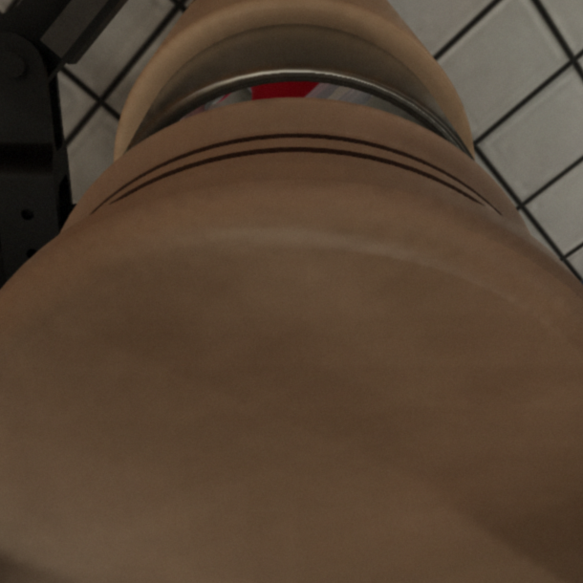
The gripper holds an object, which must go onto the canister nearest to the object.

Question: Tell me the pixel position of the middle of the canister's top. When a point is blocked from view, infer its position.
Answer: [302, 272]
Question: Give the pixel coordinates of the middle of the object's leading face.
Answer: [302, 351]
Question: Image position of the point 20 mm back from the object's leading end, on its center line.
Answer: [303, 457]
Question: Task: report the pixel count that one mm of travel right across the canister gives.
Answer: 6.9
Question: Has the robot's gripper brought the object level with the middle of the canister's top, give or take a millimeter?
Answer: no
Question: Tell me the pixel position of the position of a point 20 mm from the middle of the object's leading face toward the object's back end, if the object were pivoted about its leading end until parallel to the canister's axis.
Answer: [307, 468]
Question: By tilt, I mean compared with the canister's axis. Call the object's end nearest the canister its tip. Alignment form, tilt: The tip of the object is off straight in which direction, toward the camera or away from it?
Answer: The tip is off straight by 5° away from the camera.
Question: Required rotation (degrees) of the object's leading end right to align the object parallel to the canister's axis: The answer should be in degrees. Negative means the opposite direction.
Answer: -1
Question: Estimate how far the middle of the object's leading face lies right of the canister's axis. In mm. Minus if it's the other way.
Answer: -0.6
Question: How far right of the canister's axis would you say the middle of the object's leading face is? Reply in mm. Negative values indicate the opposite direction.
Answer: -0.6
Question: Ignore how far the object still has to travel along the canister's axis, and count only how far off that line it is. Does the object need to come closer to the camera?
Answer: Yes.
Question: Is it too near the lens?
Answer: No
